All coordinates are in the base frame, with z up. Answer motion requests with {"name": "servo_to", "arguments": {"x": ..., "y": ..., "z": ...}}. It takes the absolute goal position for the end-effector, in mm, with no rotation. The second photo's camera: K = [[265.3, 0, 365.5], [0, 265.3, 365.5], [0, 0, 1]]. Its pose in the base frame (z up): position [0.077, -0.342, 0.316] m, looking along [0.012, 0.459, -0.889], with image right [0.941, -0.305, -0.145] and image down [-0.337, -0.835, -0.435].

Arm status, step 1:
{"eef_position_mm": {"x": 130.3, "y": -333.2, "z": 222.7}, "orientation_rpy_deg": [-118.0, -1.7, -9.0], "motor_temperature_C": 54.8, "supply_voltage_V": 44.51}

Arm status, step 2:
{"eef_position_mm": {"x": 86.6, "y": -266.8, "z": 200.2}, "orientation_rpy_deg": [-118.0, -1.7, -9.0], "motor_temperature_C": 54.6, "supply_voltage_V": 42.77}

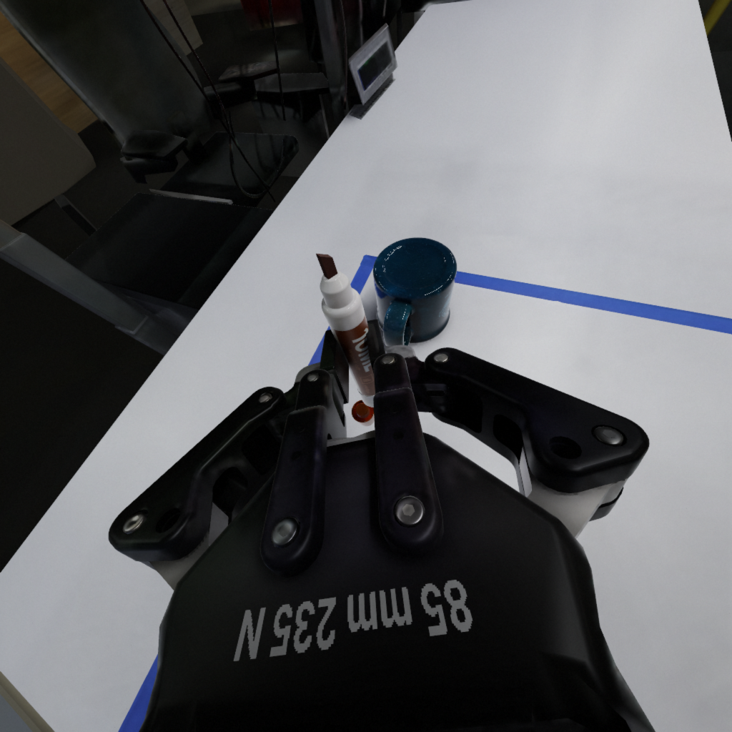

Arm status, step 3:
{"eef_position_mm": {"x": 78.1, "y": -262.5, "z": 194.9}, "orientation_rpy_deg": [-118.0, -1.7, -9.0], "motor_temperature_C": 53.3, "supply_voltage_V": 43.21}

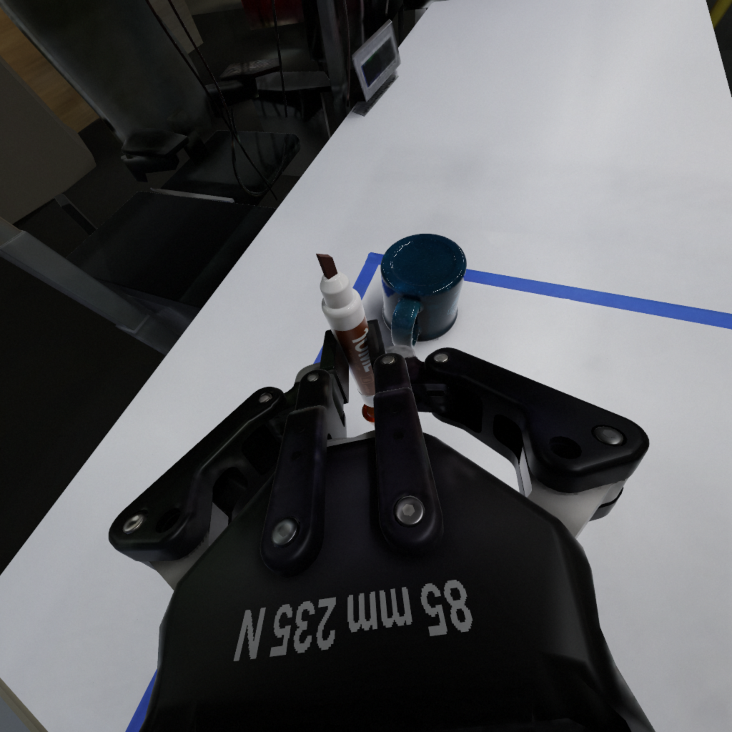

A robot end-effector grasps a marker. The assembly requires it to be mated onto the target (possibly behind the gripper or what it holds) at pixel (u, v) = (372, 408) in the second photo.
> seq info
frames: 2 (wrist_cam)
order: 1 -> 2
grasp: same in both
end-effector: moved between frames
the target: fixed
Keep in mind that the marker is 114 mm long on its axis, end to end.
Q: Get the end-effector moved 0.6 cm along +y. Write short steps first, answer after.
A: Now at {"x": 78.1, "y": -262.5, "z": 194.9}
Move by {"x": 0.0, "y": 6.0, "z": 0.0}
x: 78.1 + 0.0 = 78.1
y: -262.5 + 6.0 = -256.5
z: 194.9 + 0.0 = 194.9
Answer: {"name": "servo_to", "arguments": {"x": 78.1, "y": -256.5, "z": 194.9}}
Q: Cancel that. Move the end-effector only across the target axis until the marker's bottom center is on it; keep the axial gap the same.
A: {"name": "servo_to", "arguments": {"x": 73.9, "y": -264.7, "z": 194.9}}
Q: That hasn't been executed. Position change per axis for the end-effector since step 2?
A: {"x": -8.5, "y": 4.3, "z": -5.3}
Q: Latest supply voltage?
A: 43.21 V
